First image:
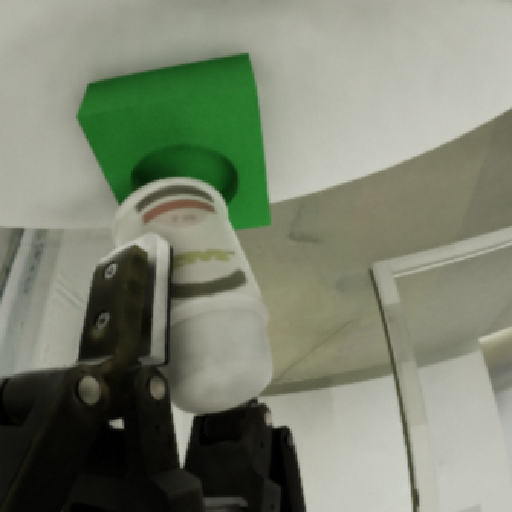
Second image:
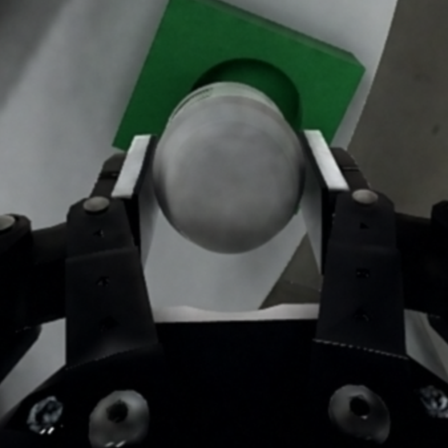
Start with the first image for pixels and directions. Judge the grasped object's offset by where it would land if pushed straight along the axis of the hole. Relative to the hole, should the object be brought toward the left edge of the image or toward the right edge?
It should be brought toward the right edge.
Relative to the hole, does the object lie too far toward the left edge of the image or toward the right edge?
It lies too far toward the left edge.
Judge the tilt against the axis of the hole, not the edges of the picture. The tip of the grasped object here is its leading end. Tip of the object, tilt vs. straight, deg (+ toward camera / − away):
-10°
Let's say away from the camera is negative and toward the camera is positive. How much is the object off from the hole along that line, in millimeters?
+4.4 mm
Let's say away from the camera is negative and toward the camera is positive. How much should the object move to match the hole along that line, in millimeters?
-4.4 mm
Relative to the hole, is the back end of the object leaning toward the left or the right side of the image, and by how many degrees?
Toward the right side, 14 degrees
